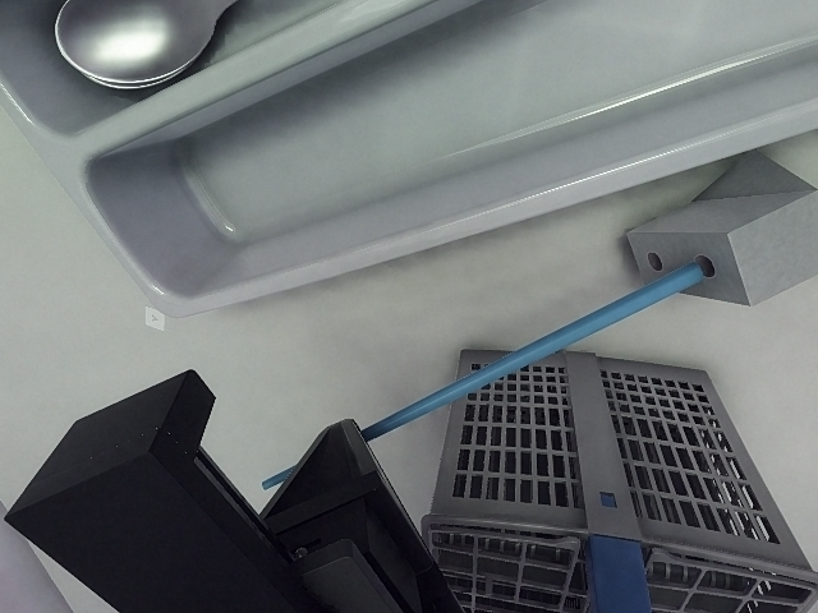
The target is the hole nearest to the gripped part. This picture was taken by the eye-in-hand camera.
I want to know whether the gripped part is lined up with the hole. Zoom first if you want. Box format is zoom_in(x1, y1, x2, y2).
zoom_in(610, 190, 740, 320)
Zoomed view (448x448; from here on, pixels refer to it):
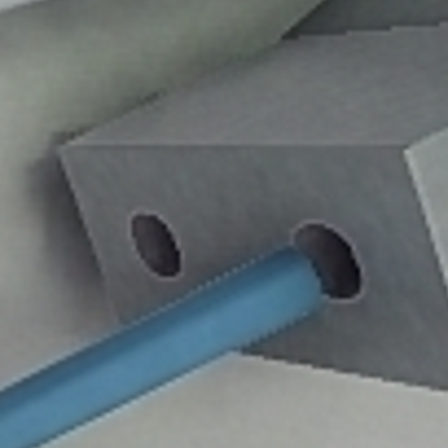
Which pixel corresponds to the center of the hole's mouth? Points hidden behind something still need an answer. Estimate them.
(327, 261)
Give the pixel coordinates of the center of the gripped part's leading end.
(301, 277)
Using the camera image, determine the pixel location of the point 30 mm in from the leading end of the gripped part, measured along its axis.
(61, 396)
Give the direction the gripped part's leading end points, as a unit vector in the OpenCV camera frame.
[0.90, -0.44, 0.03]
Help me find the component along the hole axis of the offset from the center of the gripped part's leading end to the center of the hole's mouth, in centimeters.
0.2 cm
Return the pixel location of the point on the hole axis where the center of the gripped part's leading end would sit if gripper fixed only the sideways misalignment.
(309, 270)
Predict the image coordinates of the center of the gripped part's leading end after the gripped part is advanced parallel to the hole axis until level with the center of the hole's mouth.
(319, 268)
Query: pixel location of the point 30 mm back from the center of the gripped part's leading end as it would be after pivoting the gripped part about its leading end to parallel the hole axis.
(60, 394)
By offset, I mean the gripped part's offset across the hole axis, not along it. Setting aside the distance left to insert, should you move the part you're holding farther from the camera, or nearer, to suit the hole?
Nearer
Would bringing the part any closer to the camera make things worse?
No
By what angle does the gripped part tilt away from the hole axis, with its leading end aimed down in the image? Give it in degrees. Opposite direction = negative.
-0.6
